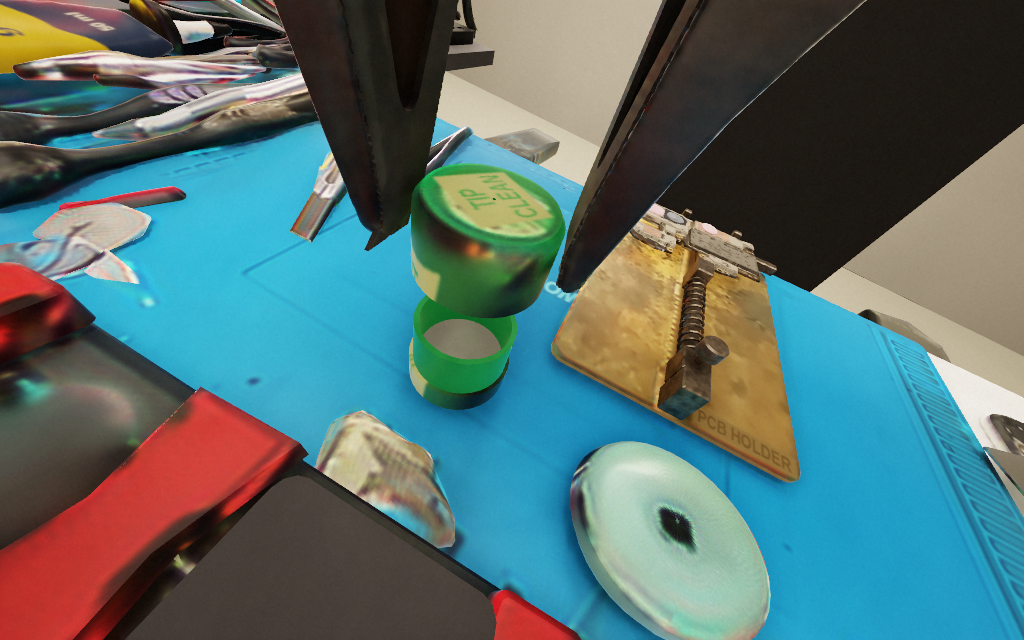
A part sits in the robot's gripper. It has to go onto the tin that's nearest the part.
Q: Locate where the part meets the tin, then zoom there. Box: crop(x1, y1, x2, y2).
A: crop(360, 140, 630, 410)
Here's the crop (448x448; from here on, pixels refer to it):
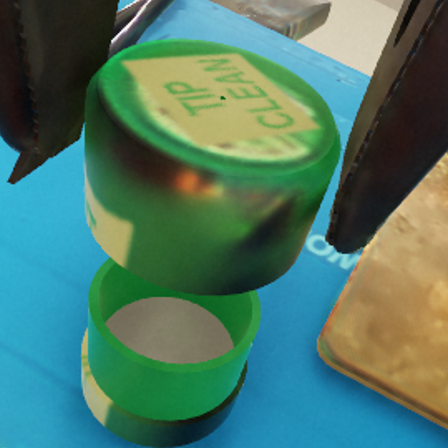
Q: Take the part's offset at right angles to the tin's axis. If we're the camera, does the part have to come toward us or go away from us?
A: toward us
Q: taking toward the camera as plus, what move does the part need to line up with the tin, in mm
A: +3.1 mm
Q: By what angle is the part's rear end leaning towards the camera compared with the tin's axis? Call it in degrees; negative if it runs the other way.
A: 1
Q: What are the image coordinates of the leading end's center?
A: (199, 210)
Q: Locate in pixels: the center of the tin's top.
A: (177, 299)
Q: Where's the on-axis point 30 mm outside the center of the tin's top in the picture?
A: (212, 128)
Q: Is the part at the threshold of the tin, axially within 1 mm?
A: No
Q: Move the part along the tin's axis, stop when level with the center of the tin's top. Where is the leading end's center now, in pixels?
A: (183, 285)
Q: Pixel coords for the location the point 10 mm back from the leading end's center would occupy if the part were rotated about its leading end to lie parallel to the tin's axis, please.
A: (212, 148)
